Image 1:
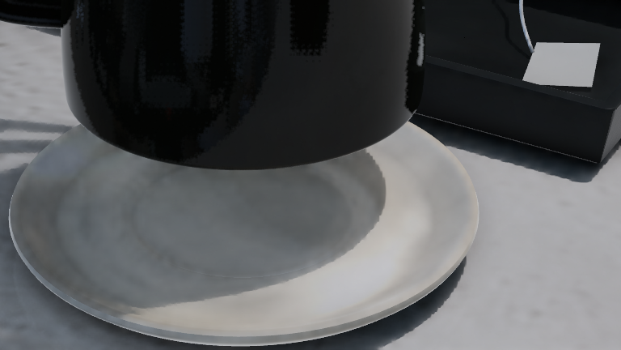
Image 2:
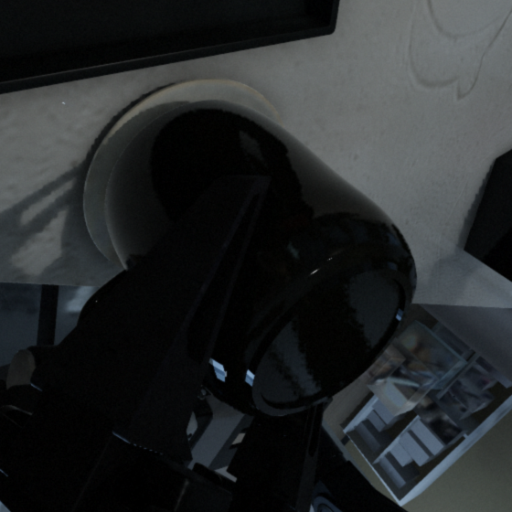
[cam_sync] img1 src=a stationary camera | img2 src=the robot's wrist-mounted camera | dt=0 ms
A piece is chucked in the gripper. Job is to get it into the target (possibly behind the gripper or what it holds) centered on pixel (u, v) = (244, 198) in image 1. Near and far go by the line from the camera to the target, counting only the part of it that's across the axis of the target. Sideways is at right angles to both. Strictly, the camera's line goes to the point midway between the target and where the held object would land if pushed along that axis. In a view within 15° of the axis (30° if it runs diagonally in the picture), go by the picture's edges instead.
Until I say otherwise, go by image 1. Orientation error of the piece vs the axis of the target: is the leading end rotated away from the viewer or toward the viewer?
toward

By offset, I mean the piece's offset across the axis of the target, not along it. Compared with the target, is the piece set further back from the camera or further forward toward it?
Further back
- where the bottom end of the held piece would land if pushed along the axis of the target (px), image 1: [245, 166]
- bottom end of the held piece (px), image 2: [202, 196]
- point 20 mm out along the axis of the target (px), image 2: [216, 212]
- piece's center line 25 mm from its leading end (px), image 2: [227, 225]
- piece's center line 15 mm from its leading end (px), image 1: [243, 33]
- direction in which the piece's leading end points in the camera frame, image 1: [-0.01, 0.88, 0.47]
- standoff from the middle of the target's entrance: 22 mm
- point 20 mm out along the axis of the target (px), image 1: [243, 128]
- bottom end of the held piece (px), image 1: [244, 89]
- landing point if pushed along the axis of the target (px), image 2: [182, 174]
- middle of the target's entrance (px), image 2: [198, 192]
